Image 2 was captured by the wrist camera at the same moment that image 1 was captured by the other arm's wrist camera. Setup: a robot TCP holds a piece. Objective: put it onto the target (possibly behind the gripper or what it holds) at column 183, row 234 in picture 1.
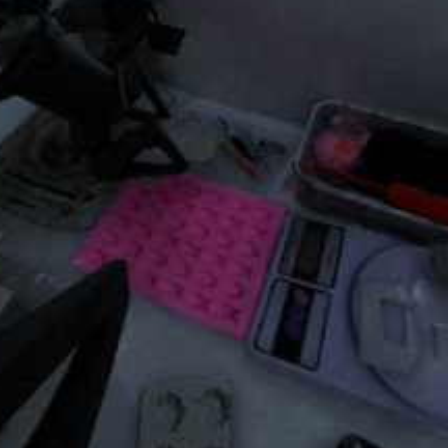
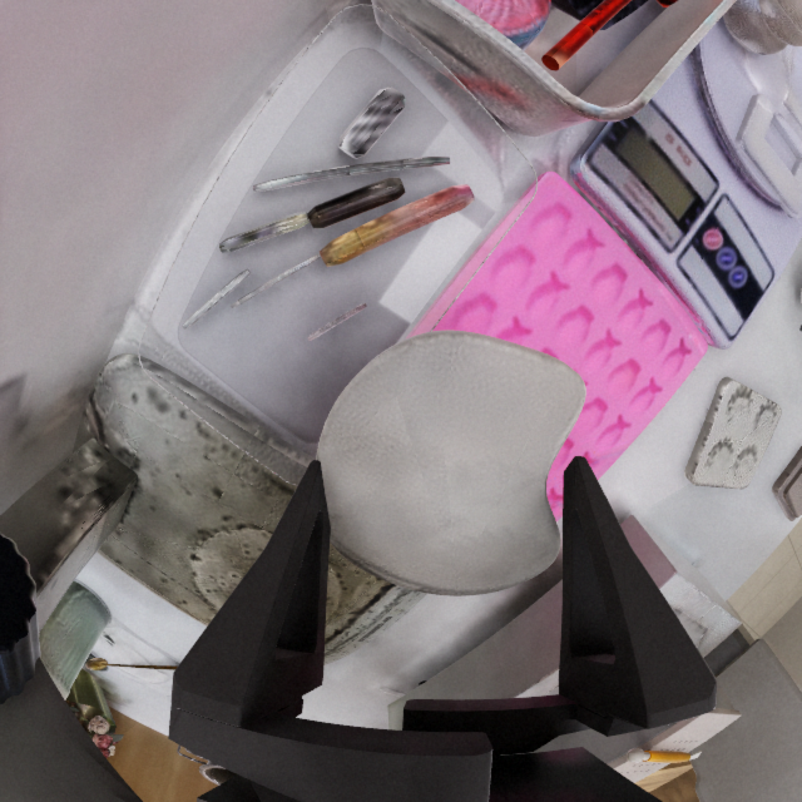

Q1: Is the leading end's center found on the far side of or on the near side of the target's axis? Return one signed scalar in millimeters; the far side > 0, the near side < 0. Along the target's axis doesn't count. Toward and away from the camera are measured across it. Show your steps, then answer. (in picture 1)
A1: Picture 1: leading end at [171, 149], target at [183, 234]
Picture 2: leading end at [456, 478], target at [534, 401]
Let g be the gap along the axis, d the offset away from picture 1's camera, and s the offset to the right in picture 1
s ≈ 6.8 mm
In picture 1 it looks 84.5 mm out along the axis: 0.44 g + 0.9 d - 0.01 s = 84.5
In picture 2 it looks 1.6 mm out along the axis: 0.5 g - 0.62 d - 0.61 s = 1.6
Solving: g = 79.7 mm, d = 55.0 mm
Answer: 55.0
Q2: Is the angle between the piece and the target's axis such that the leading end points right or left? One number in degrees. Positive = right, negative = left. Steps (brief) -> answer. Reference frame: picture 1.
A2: Leading end at [171, 149]
10 mm back along its center line: [169, 142]
If it were straight, that would be at [169, 143]
The difference has a component of 0.2 px left
At about 1.0 px/mm, that's 0.2 / 1.0 = 0.2 mm
Its tail end leans asin(0.2 / 10) = 1° that way, so its leading end points right
Answer: 1
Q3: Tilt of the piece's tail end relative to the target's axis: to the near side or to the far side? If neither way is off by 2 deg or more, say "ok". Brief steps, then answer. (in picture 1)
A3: If it were straight, the piece would be seen about 38° from end-on
It's seen about 46° from end-on
Its tail end leans 46 - 38 = 8° to the far side, so its leading end points to the near side
Answer: far side
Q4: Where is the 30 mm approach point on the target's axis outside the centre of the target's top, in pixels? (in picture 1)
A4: [180, 221]
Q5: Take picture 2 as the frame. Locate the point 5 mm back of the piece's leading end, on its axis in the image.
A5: [456, 487]
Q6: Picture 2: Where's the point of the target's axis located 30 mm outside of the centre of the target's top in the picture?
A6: [555, 426]
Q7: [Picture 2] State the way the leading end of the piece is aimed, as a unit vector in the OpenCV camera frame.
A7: [0.10, -0.39, 0.92]
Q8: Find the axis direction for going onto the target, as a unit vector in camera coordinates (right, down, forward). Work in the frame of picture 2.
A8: [-0.05, -0.37, 0.93]
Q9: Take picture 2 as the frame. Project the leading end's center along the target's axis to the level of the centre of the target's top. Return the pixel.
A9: [429, 391]
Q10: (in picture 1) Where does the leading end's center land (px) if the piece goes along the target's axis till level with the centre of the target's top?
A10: [179, 190]
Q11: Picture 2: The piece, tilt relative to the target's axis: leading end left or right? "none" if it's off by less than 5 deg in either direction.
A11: right
